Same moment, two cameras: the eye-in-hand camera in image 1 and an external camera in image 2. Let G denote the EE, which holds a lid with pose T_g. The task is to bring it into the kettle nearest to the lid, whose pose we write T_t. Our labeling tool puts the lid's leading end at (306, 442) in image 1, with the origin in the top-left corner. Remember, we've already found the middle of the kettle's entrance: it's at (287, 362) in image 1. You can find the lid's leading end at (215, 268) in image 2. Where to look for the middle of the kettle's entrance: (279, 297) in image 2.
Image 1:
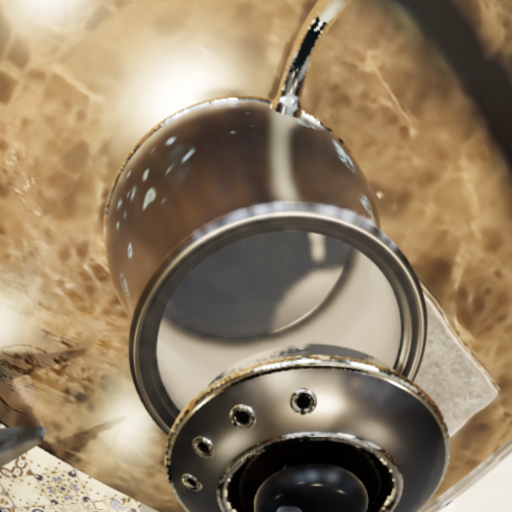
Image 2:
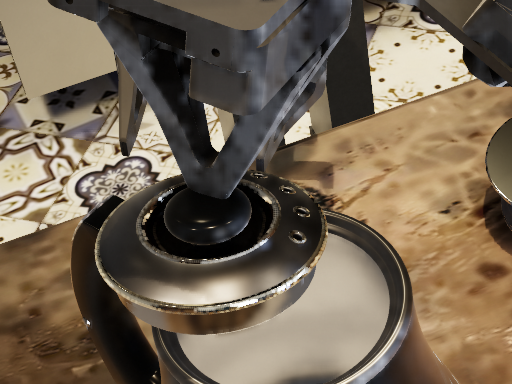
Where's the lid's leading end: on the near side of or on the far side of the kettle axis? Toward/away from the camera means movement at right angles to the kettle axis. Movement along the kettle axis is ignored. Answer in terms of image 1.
Far side
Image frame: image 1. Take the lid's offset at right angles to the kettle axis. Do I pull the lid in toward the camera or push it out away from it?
Pull it in toward the camera, 21.3 mm.
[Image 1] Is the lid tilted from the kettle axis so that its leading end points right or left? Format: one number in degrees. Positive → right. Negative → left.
10
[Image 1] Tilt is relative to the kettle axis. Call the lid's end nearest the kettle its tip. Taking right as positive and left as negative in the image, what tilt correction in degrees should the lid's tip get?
-10°
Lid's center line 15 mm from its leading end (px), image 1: (309, 480)
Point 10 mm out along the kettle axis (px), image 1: (294, 382)
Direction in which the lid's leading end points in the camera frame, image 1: [-0.01, -0.54, 0.84]
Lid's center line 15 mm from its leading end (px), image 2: (210, 234)
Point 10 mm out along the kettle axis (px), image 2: (275, 278)
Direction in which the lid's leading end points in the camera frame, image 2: [0.09, 0.82, 0.57]
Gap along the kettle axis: 12.2 mm
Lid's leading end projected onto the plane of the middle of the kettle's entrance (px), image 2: (221, 291)
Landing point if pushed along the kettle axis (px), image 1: (298, 416)
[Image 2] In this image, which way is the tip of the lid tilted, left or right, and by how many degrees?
Left, 4 degrees
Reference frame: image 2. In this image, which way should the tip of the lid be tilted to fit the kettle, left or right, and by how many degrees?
Right, 4 degrees
